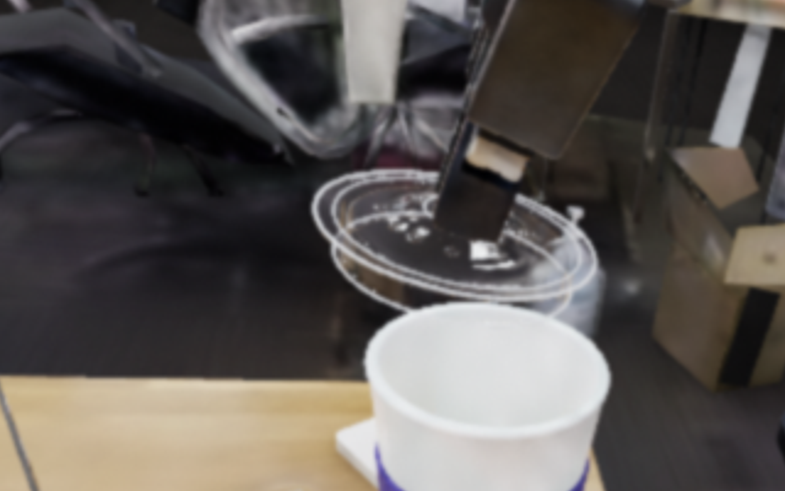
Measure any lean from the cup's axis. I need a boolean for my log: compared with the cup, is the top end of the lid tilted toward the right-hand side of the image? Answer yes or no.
yes

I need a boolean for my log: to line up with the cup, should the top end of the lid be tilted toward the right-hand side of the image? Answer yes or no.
no

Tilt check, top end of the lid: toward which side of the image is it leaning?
Right

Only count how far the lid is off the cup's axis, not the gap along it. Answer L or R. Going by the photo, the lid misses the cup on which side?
L

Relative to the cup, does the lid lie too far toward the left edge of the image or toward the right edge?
It lies too far toward the left edge.

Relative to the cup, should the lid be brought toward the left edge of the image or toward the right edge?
It should be brought toward the right edge.

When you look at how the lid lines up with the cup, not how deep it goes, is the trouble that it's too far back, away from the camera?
Yes

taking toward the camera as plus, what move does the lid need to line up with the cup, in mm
+8 mm

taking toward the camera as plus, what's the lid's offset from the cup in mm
-8 mm
